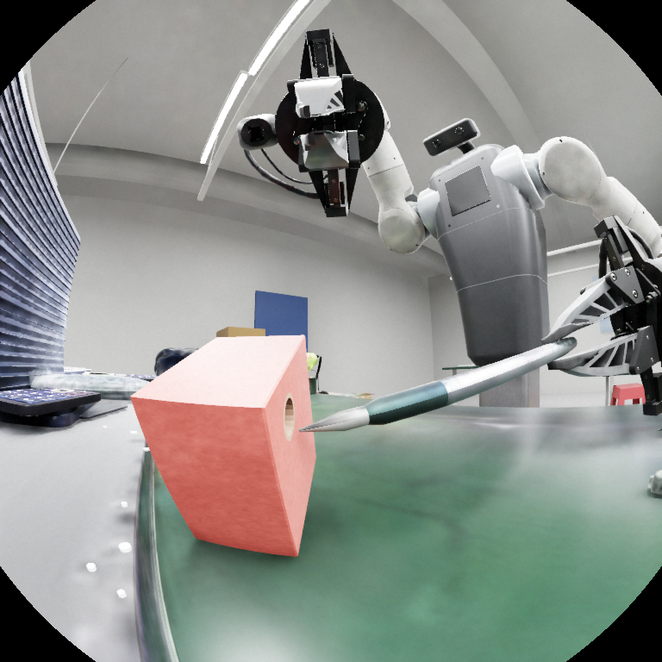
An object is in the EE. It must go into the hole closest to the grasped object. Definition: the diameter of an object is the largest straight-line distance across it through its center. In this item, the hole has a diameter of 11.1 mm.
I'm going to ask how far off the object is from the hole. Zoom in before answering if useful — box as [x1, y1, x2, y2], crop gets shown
[230, 350, 380, 500]
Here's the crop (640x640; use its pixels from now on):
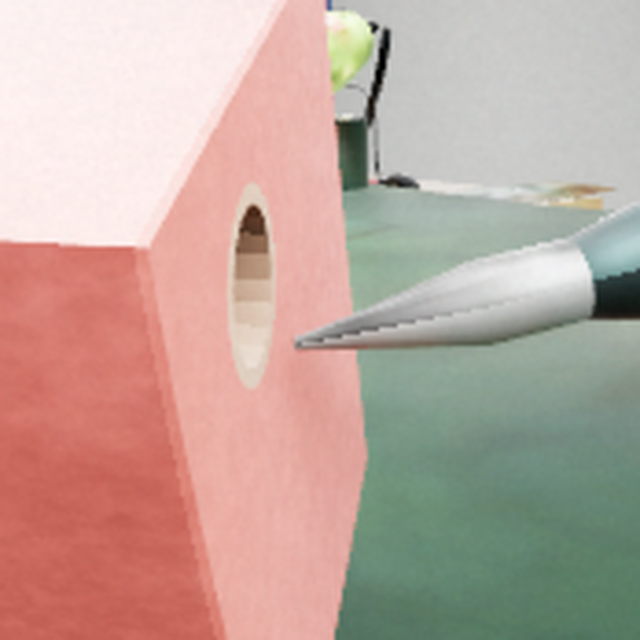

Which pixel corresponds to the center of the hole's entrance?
[253, 285]

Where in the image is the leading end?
[294, 344]

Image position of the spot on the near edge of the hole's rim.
[232, 283]

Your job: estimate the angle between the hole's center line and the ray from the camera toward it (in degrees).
77

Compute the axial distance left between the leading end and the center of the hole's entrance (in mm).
1.1

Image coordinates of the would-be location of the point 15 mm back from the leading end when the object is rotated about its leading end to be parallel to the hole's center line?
[500, 345]

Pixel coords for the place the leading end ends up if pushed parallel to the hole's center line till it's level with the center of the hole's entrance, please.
[278, 344]

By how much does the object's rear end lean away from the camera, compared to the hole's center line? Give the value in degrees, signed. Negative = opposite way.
20

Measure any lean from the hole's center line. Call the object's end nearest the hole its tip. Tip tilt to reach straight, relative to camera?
20° away from the camera.

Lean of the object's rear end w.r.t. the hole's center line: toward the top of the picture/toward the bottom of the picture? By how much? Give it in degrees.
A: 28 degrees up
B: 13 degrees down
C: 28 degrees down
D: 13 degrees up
D

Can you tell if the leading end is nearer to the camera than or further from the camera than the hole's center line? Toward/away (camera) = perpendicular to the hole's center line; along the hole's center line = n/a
further

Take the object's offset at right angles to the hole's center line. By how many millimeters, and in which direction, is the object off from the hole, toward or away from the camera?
8.4 mm away from the camera
